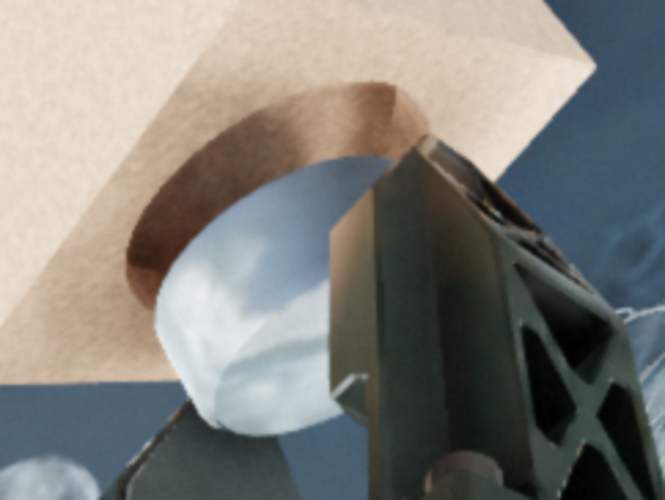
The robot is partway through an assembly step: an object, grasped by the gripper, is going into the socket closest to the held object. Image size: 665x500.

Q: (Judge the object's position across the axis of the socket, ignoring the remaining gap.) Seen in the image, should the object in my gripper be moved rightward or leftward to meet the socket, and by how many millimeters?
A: Rightward, 2.4 mm
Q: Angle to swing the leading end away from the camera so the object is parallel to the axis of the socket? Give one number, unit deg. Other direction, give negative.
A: 0
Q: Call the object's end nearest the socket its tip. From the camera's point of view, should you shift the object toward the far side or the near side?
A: The near side
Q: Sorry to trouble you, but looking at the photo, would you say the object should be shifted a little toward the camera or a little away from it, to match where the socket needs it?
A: toward
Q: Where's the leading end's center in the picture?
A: (292, 259)
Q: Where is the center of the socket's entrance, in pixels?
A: (282, 207)
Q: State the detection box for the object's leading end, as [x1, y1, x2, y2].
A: [152, 151, 424, 356]
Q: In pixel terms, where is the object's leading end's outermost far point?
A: (329, 316)
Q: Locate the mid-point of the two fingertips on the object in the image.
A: (319, 273)
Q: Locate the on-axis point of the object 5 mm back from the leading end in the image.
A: (311, 291)
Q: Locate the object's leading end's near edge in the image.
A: (247, 192)
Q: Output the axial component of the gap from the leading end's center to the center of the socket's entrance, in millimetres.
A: 3.3 mm
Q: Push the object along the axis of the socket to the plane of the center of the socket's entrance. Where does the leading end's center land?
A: (279, 239)
